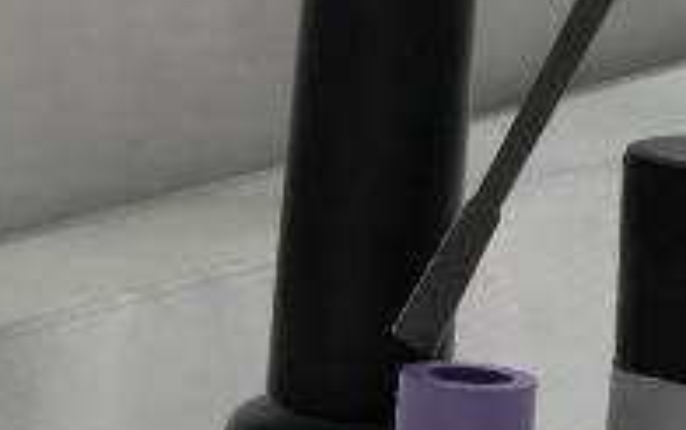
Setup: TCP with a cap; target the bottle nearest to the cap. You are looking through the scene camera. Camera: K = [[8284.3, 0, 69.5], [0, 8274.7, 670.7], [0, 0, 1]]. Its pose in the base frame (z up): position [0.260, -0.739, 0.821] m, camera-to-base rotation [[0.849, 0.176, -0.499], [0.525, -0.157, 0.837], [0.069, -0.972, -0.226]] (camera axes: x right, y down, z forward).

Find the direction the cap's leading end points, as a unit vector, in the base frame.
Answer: [-0.35, -0.17, -0.92]
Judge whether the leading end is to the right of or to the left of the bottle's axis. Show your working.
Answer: Leading end at (413, 342), bottle at (469, 375)
Gap along the axis ≈ 2.5 mm
Pushed straight in, it lands at (410, 372)
Its miss has a component of 58.4 px left
Scale that way ≈ 12.47 px/mm
Offset = 58.4 / 12.47 = 4.7 mm
Answer: Left
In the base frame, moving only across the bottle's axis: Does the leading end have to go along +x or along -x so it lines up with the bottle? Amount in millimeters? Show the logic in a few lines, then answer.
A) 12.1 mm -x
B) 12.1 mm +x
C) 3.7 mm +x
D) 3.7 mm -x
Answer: Move right ≈ 4.7 mm, along [0.88, 0.48, 0.00]
Move to the far side ≈ 0.9 mm, along [-0.48, 0.88, 0.00]
x: 4.7 × 0.88 + 0.9 × -0.48 = 3.7 mm
Answer: C
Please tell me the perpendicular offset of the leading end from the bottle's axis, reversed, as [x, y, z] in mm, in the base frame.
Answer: [3.7, 3.0, 0.0]
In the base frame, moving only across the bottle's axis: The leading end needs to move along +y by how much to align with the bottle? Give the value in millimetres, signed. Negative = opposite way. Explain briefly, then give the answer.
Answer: Move right ≈ 4.7 mm, along [0.88, 0.48, 0.00]
Move to the far side ≈ 0.9 mm, along [-0.48, 0.88, 0.00]
y: 4.7 × 0.48 + 0.9 × 0.88 = 3.0 mm
Answer: 3.0
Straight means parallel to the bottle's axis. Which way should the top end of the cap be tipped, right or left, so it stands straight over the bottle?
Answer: It should be tipped left.
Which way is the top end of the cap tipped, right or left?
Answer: It's tipped right.
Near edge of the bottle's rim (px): (468, 384)
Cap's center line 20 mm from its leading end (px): (529, 124)
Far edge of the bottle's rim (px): (469, 367)
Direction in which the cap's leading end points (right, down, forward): [-0.45, 0.86, 0.24]
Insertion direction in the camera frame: [-0.07, 0.97, 0.23]
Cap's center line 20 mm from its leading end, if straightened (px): (432, 96)
